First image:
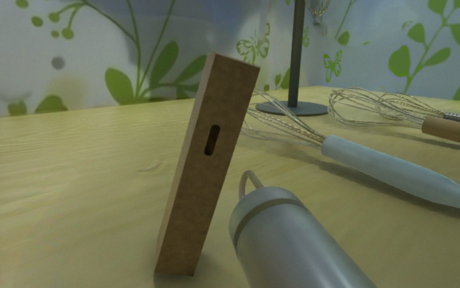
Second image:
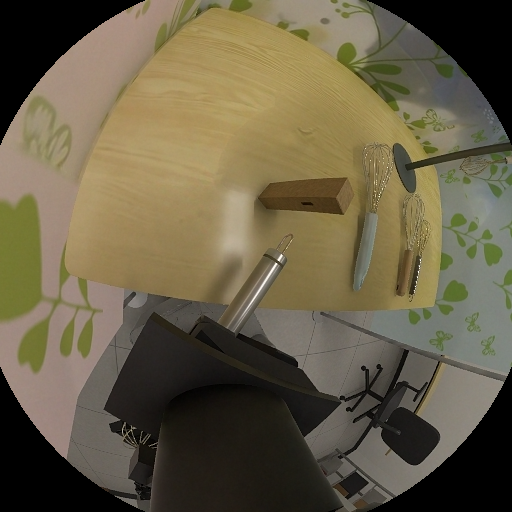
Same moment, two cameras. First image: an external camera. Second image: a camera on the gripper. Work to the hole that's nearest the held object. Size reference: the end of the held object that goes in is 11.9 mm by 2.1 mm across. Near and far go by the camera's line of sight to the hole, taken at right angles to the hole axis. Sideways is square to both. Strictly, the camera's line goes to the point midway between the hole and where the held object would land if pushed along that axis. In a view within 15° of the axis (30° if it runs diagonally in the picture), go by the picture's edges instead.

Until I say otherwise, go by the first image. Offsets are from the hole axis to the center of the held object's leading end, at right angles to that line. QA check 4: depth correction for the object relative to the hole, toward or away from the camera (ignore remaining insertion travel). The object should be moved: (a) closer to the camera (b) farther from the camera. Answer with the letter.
a
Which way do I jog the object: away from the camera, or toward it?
toward
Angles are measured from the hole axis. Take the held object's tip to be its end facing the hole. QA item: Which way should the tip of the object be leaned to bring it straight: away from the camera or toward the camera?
The tip should be leaned 3° away from the camera.
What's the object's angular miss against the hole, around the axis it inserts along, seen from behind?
6 degrees counterclockwise
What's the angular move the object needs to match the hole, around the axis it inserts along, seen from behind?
6 degrees clockwise
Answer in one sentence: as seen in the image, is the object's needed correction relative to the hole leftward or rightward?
Its needed correction is leftward.
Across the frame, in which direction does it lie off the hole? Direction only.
right
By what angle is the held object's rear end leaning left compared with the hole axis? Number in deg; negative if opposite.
-1
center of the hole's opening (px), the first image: (212, 140)
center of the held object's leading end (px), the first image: (242, 180)
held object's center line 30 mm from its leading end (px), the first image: (279, 242)
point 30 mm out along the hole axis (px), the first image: (224, 168)
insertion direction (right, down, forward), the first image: [-0.19, -0.30, 0.93]
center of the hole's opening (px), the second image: (307, 203)
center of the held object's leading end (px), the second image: (291, 233)
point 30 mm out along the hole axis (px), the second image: (289, 229)
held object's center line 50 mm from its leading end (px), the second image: (258, 283)
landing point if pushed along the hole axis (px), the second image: (308, 209)
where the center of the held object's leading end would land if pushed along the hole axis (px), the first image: (225, 150)
